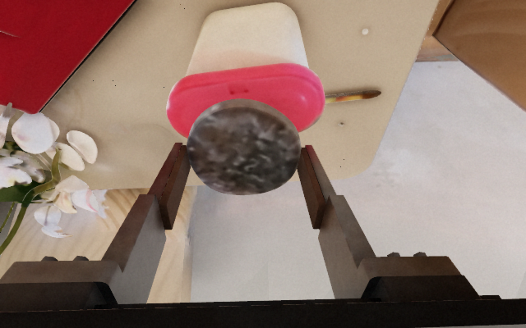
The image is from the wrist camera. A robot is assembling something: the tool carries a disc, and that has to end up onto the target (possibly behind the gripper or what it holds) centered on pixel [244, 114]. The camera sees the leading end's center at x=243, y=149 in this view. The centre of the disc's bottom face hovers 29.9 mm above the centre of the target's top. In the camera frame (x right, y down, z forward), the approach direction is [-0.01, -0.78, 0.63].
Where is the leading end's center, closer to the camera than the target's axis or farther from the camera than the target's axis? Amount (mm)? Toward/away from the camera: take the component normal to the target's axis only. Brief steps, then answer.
Leading end at x=243, y=149, target at x=244, y=114
Gap along the axis ≈ 29.9 mm
Pushed straight on, it lands at x=245, y=114
Its miss has a component of 0.3 px closer to the camera
Scale that way ≈ 1.2 px/mm
Offset = 0.3 / 1.2 = 0.2 mm
So: closer, 0.2 mm
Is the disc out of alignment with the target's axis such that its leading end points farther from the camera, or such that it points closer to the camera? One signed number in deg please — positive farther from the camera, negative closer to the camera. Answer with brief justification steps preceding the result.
Leading end at x=243, y=149
10 mm back along its center line: x=243, y=161
If it were straight, that would be at x=242, y=163
The difference has a component of 1.3 px closer to the camera
At about 1.16 px/mm, that's 1.3 / 1.16 = 1.1 mm
Its back end leans asin(1.1 / 10) = 6° that way, so its leading end points farther from the camera
So: +6
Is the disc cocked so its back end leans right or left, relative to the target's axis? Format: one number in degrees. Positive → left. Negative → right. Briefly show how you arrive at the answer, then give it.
Leading end at x=243, y=149
10 mm back along its center line: x=243, y=161
If it were straight, that would be at x=242, y=163
The difference has a component of 0.2 px right
At about 1.85 px/mm, that's 0.2 / 1.85 = 0.1 mm
Its back end leans asin(0.1 / 10) = 1° that way, so its leading end points left
So: -1
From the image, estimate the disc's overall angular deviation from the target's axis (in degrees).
7 degrees
